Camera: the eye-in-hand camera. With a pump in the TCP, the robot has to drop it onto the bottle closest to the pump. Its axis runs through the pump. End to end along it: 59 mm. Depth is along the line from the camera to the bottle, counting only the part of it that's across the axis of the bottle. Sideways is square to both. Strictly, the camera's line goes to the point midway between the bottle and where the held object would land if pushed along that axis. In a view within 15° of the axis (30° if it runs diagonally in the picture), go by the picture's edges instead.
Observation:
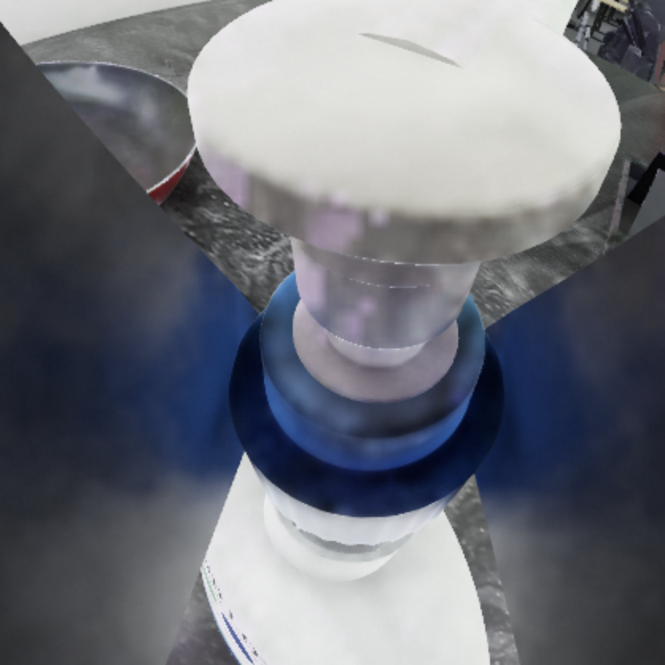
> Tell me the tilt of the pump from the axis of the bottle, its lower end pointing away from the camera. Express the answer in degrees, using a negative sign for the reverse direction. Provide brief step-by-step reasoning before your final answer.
If it were straight, the pump would be seen about 32° from end-on
It's seen about 19° from end-on
Its back end leans 32 - 19 = 13° towards the camera, so its lower end points away from the camera
So: 13
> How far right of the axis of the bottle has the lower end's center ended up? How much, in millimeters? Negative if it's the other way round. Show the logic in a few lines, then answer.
Lower end at [361, 442], bottle at [349, 487]
Gap along the axis ≈ 15.6 mm
Pushed straight on, it lands at [339, 485]
Its miss has a component of 10.4 px left
Scale that way ≈ 6.04 px/mm
Offset = 10.4 / 6.04 = 1.7 mm
So: -1.7
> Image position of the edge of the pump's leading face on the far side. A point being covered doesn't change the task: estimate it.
[402, 357]
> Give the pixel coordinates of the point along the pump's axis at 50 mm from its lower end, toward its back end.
[398, 162]
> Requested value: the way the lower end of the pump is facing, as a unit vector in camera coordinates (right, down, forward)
[-0.03, 0.65, 0.76]
